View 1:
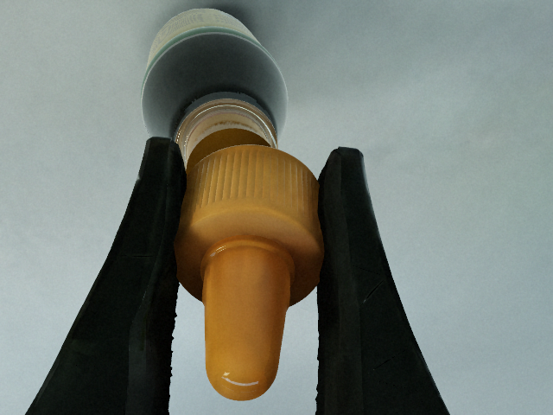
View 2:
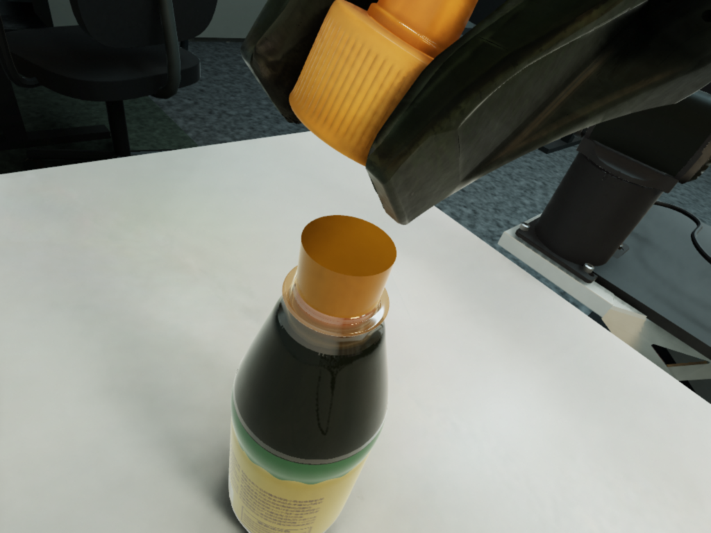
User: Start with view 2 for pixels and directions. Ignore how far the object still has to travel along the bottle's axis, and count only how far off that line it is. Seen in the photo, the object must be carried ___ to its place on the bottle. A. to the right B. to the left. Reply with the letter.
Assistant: A
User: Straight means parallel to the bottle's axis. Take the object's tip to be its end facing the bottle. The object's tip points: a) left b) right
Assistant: a
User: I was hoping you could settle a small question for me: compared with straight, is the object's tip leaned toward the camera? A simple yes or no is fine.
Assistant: Yes
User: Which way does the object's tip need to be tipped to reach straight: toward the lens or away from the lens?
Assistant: Away from the lens, by 5.8°.
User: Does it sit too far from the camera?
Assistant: No.
